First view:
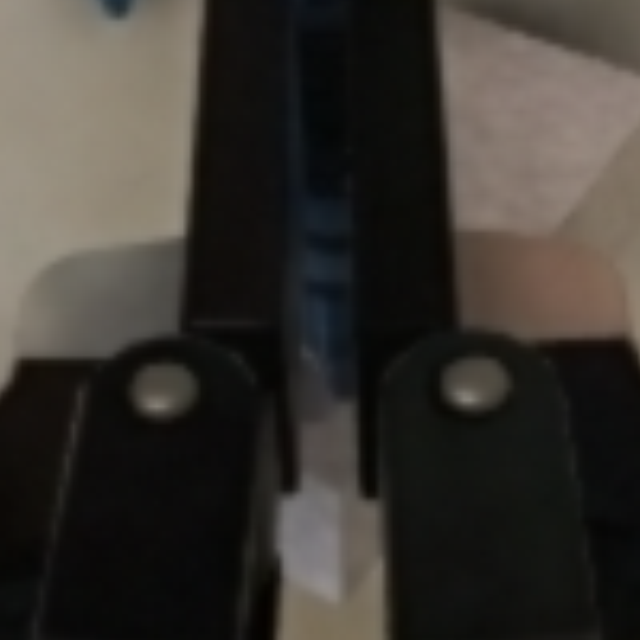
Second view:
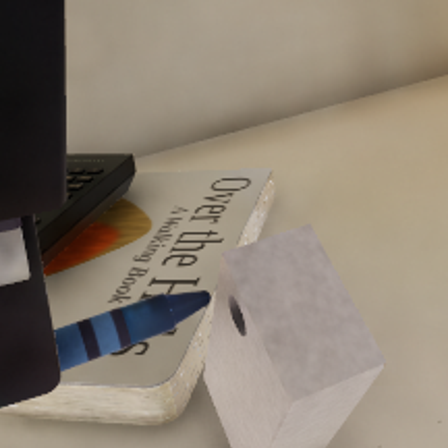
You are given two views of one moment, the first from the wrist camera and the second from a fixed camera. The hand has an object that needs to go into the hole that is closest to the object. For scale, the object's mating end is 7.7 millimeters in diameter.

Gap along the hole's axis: 3.7 mm

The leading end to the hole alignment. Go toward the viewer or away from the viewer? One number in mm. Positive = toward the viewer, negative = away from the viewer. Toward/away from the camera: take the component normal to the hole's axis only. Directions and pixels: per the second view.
1.0
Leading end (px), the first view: x=344, y=396
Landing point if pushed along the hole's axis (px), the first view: x=345, y=420
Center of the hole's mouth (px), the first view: x=305, y=390
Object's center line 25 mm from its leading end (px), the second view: x=91, y=338
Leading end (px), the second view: x=210, y=295

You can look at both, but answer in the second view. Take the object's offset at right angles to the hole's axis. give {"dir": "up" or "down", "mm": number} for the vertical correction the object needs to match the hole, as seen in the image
{"dir": "down", "mm": 5.6}

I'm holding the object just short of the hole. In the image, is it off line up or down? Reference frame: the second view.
up
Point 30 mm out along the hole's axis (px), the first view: x=296, y=177
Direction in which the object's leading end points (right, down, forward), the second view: [0.90, -0.27, 0.34]
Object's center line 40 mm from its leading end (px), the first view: x=328, y=93
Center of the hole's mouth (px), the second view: x=237, y=315
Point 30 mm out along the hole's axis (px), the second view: x=93, y=367
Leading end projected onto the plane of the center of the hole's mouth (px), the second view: x=227, y=290

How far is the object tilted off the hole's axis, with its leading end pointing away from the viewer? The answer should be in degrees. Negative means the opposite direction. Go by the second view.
1
